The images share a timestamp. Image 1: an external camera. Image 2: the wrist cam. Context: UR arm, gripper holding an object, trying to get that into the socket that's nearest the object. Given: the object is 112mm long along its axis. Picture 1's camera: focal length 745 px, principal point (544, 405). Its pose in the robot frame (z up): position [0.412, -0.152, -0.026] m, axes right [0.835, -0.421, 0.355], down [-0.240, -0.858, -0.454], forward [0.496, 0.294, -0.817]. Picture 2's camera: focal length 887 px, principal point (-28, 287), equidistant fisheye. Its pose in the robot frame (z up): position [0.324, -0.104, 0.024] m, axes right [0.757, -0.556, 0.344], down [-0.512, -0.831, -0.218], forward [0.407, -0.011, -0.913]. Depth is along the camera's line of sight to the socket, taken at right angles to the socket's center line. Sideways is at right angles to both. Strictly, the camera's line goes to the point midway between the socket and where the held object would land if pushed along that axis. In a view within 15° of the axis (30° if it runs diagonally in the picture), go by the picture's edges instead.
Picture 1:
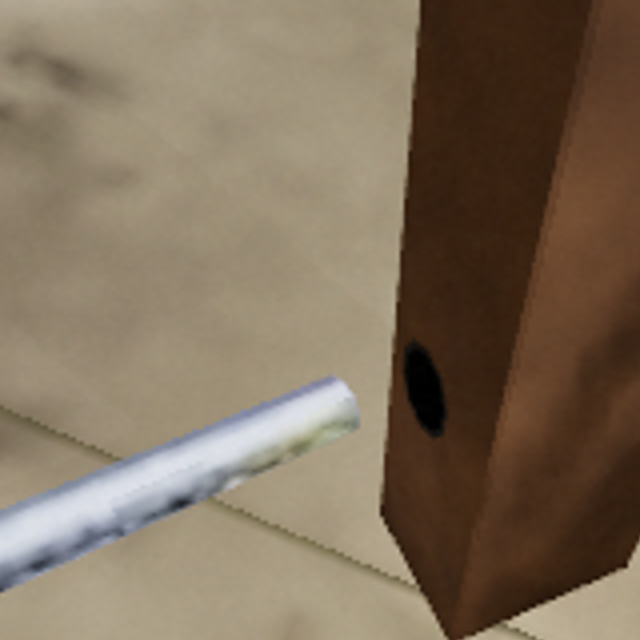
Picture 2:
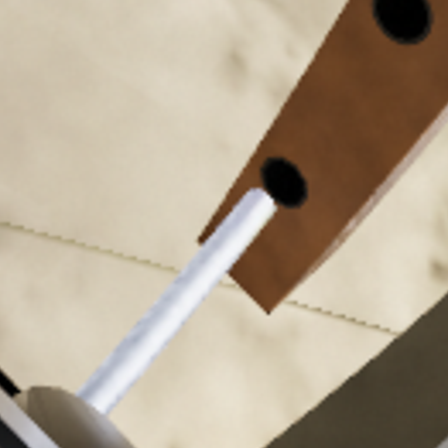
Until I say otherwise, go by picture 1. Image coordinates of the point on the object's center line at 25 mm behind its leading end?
(77, 518)
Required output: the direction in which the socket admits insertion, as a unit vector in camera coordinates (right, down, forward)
[0.83, -0.24, 0.50]
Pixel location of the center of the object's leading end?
(346, 401)
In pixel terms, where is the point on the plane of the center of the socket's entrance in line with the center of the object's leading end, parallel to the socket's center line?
(426, 382)
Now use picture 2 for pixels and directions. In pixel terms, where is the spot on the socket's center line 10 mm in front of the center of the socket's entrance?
(253, 207)
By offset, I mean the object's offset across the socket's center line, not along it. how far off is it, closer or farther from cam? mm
closer, 2 mm
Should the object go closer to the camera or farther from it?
Farther
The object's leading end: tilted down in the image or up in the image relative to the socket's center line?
Up
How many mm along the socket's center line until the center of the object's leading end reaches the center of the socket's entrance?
9 mm
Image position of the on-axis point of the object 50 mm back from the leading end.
(96, 399)
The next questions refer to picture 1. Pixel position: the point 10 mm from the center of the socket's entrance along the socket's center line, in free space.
(333, 412)
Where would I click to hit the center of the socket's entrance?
(423, 390)
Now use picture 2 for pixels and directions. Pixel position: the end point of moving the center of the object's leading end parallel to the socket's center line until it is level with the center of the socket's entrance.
(288, 179)
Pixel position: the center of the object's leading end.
(261, 201)
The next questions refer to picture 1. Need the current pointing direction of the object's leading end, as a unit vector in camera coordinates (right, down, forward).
[0.76, -0.39, 0.52]
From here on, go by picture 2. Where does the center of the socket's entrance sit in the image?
(283, 182)
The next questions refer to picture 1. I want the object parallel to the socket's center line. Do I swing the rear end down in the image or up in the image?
Up
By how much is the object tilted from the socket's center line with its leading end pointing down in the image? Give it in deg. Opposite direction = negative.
-10
